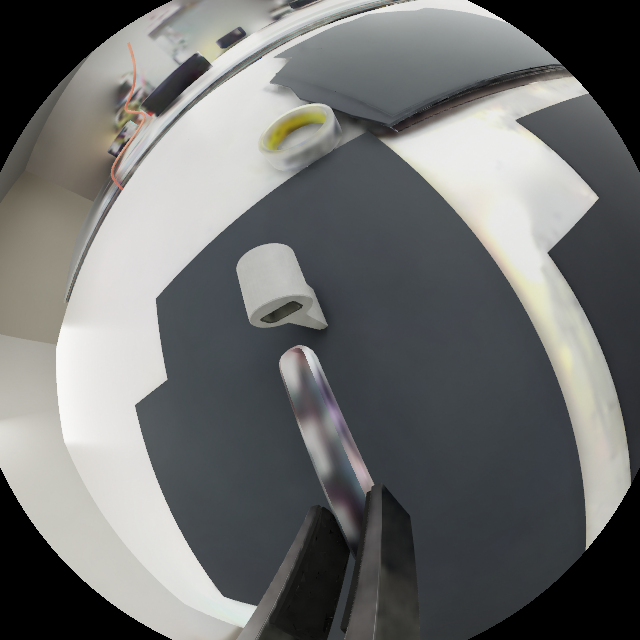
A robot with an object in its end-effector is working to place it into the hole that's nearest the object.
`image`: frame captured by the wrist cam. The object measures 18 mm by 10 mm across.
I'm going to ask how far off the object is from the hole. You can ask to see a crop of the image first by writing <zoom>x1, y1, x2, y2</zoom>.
<zoom>220, 250, 480, 510</zoom>
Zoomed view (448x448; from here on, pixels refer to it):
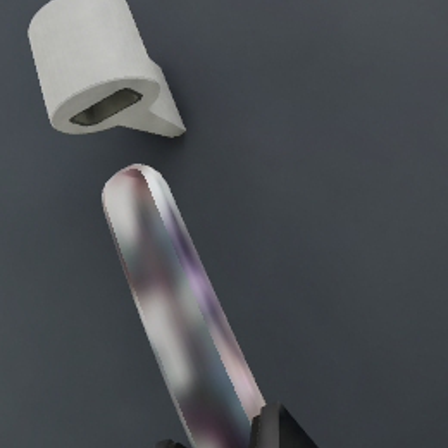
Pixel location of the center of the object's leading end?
(126, 174)
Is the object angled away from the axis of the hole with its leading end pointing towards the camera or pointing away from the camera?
Away
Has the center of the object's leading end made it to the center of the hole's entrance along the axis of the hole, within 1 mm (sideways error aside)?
No
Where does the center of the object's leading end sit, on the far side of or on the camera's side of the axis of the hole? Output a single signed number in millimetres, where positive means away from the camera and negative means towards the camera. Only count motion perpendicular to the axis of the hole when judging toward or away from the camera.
-7.3
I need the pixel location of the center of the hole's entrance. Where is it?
(106, 108)
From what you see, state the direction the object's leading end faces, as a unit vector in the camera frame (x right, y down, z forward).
[-0.35, -0.72, 0.59]
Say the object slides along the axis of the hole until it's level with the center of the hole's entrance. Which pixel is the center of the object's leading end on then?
(101, 100)
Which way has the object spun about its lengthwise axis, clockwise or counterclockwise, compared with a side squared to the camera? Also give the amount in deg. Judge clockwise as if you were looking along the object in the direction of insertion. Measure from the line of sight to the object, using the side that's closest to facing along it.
26 degrees counterclockwise
